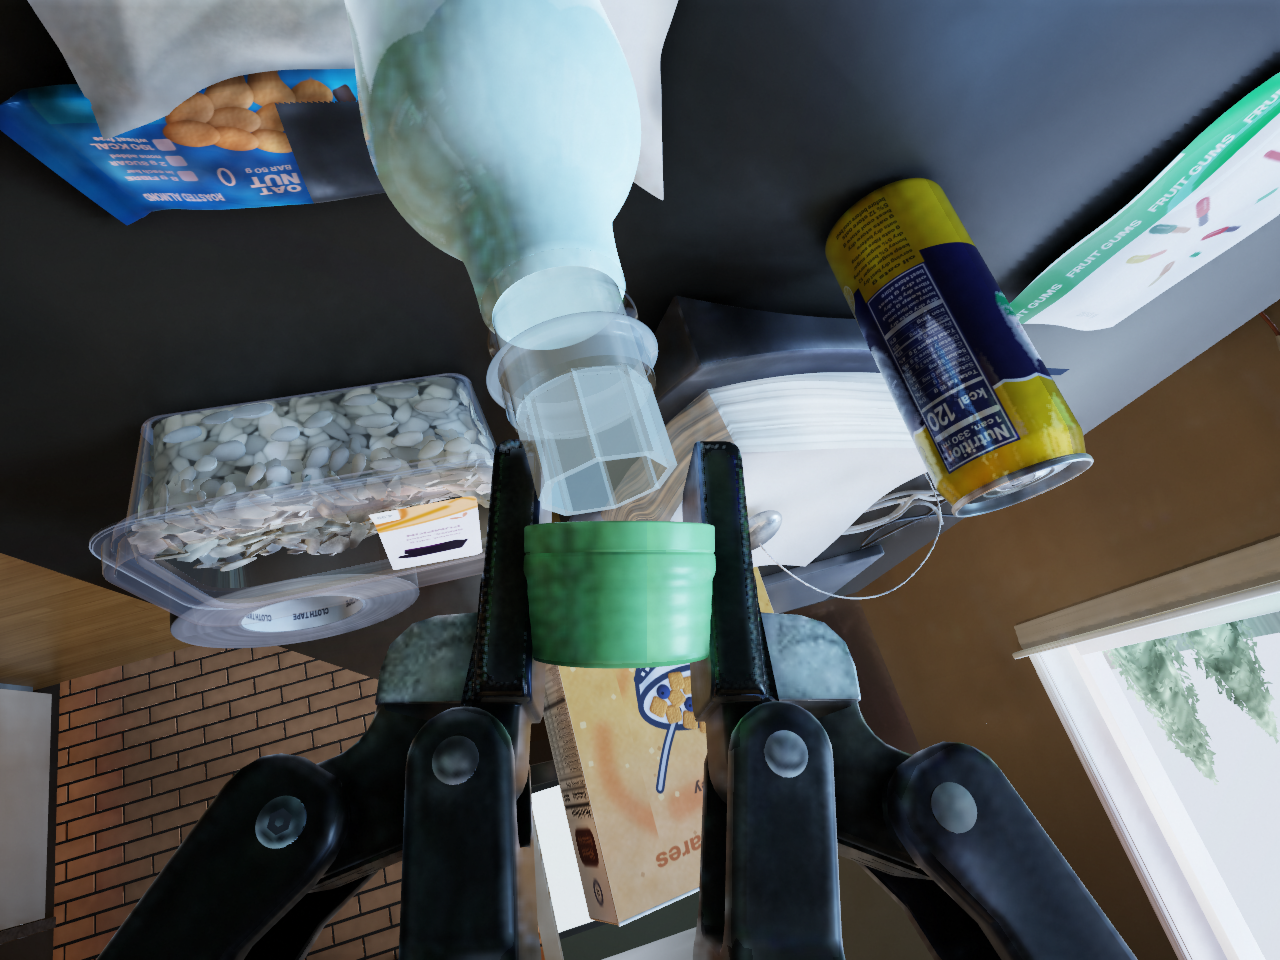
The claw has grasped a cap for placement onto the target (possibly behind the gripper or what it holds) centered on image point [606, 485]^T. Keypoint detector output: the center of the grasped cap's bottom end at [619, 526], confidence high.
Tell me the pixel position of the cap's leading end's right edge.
[713, 526]

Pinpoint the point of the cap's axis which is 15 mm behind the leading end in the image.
[620, 638]

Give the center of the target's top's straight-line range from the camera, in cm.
9.6 cm

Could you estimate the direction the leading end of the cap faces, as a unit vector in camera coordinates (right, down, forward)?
[-0.01, -0.99, 0.13]

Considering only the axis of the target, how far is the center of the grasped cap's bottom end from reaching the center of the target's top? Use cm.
0.66 cm

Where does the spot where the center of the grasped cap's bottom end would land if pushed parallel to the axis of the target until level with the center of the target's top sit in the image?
[607, 483]

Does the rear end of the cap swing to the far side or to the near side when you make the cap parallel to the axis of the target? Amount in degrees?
Near side, 14°

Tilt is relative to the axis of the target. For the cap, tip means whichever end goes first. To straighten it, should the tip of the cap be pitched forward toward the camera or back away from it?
The tip should be pitched back away from the camera.

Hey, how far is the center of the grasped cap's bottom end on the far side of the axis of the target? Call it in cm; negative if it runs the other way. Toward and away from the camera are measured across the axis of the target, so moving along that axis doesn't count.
-0.06

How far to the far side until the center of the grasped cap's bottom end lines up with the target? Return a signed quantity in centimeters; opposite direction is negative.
0.06

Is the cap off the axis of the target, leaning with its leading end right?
Yes

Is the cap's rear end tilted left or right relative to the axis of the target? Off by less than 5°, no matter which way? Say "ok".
Left
